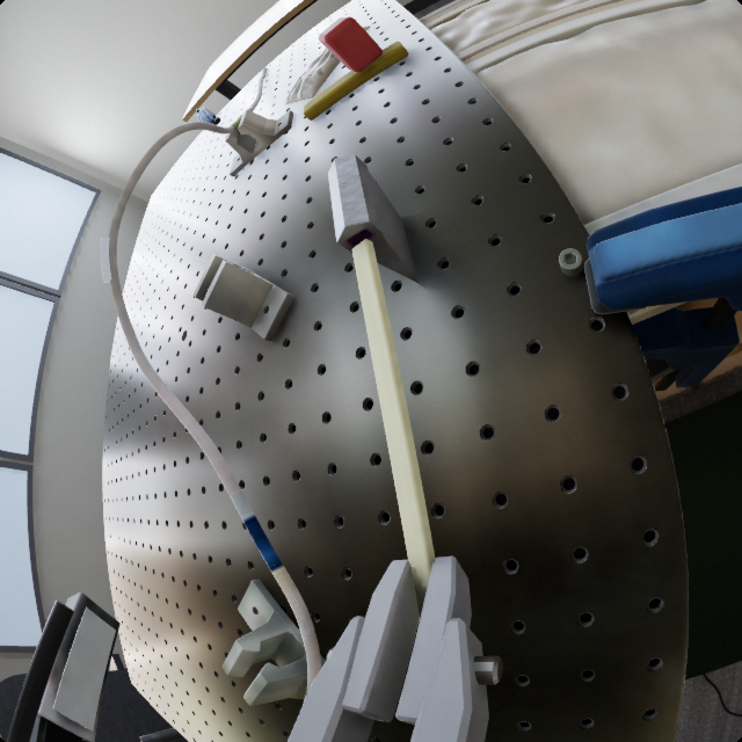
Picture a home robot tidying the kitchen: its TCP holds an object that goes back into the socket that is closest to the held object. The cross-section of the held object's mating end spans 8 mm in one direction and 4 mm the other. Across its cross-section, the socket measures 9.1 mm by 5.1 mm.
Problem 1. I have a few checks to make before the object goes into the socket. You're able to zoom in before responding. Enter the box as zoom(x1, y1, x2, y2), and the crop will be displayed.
zoom(310, 170, 430, 290)
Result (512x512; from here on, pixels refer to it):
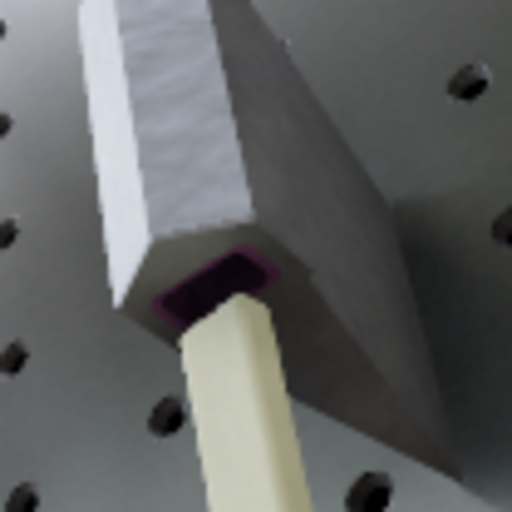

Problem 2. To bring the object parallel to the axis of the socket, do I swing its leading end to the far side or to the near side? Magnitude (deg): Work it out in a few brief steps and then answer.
If it were straight, the object would be seen about 49° from end-on
It's seen about 54° from end-on
Its back end leans 54 - 49 = 5° to the far side, so its leading end points to the near side
=> 5° to the far side

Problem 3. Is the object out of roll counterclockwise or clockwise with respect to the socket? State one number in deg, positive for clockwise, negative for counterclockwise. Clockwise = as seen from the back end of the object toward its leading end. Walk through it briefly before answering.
Across its leading end, its midline runs from (190, 342) to (255, 294)
Matched to the socket, that would run from (186, 339) to (260, 296)
So it's rolled about 9° counterclockwise
=> -9
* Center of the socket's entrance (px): (214, 289)
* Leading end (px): (222, 318)
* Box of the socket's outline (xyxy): [155, 249, 274, 328]
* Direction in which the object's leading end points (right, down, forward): [-0.17, -0.95, 0.27]
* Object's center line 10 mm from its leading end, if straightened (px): (238, 409)
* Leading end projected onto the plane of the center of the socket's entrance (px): (218, 293)
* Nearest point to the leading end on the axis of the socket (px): (219, 314)
